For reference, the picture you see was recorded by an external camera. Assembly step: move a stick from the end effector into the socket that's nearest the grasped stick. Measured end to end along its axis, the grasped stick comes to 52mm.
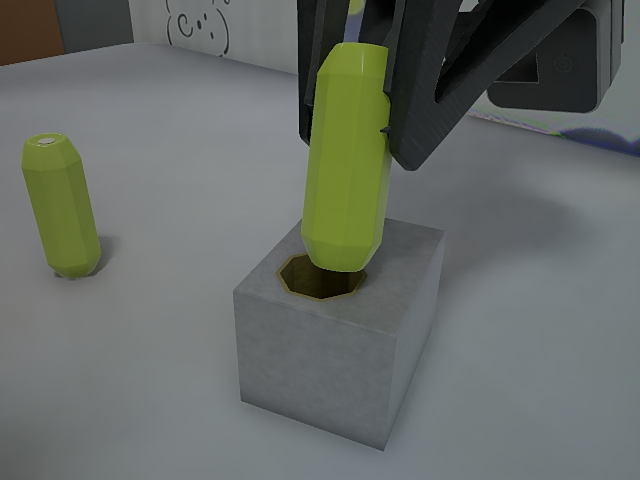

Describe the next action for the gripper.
Tilt the stick's top 4.5° left and 19.8° to the near side, pivoting on its lower end. Move the stick 4.1 mm left and 3.3 mm to the far side. Then slide it straight in.

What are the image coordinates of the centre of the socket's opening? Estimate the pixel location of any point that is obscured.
(321, 274)

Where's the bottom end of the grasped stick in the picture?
(337, 265)

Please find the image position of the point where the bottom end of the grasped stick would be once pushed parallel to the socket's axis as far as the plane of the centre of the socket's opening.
(337, 281)

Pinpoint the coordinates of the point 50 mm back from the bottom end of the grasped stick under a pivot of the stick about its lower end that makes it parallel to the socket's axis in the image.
(346, 60)
